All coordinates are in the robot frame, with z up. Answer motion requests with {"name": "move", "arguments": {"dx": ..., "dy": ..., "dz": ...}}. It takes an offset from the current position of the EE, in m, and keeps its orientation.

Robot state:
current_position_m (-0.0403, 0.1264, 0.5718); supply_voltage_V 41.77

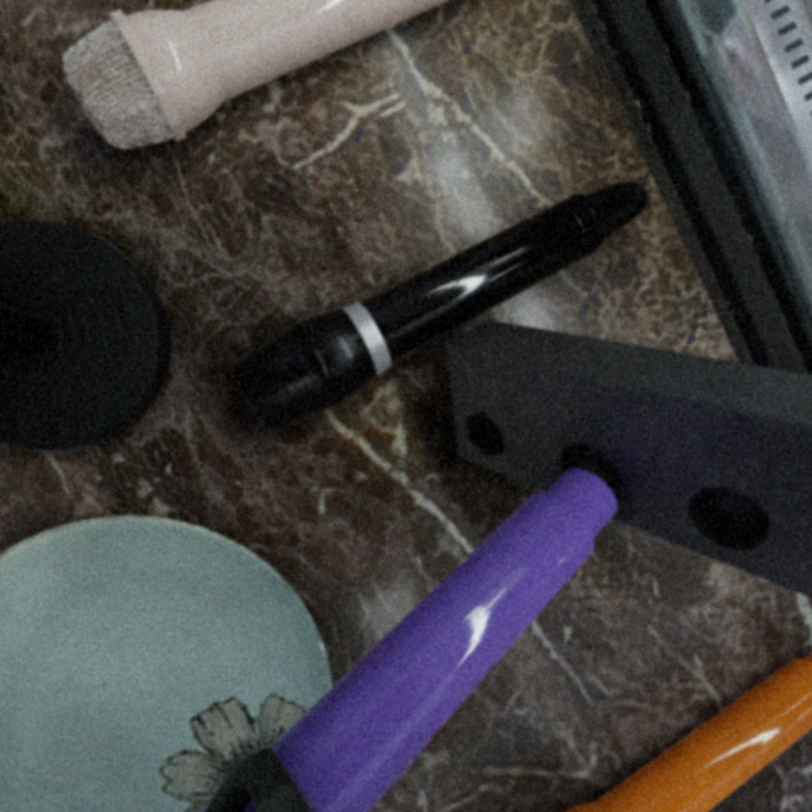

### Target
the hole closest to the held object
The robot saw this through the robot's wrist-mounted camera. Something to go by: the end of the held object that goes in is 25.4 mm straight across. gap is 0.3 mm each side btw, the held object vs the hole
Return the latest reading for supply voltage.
41.77 V
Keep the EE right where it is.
{"name": "move", "arguments": {"dx": 0.0000, "dy": 0.0000, "dz": 0.0000}}
